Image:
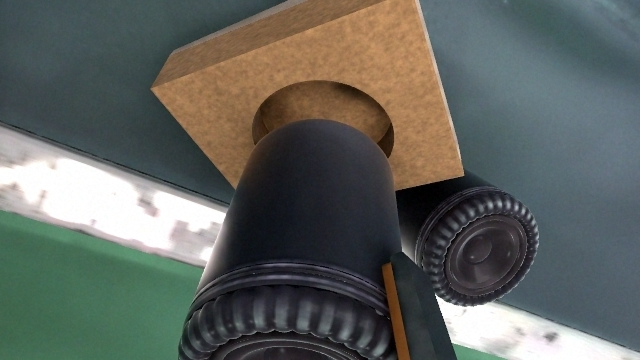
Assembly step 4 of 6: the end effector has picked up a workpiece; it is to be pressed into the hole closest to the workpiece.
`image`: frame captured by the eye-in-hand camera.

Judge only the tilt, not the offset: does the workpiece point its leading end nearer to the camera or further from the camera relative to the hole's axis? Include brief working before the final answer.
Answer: Leading end at (319, 179)
50 mm back along its center line: (307, 272)
If it were straight, that would be at (307, 288)
The difference has a component of 13.9 px nearer to the camera
At about 1.52 px/mm, that's 13.9 / 1.52 = 9.1 mm
Its rear end leans asin(9.1 / 50) = 10° that way, so its leading end points further from the camera
Final answer: Further
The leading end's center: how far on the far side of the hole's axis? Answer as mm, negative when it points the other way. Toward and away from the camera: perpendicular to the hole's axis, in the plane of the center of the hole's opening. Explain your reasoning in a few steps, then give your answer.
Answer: Leading end at (319, 179), hole at (322, 140)
Gap along the axis ≈ 18.9 mm
Pushed straight in, it lands at (322, 147)
Its miss has a component of 7.5 px further from the camera
Scale that way ≈ 1.68 px/mm
Offset = 7.5 / 1.68 = 4.5 mm
Final answer: 4.5
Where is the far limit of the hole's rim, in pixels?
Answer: (317, 186)
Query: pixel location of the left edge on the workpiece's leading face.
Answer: (249, 170)
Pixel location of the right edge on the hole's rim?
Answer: (392, 148)
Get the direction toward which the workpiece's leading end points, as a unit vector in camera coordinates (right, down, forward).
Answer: [0.08, -0.60, 0.80]
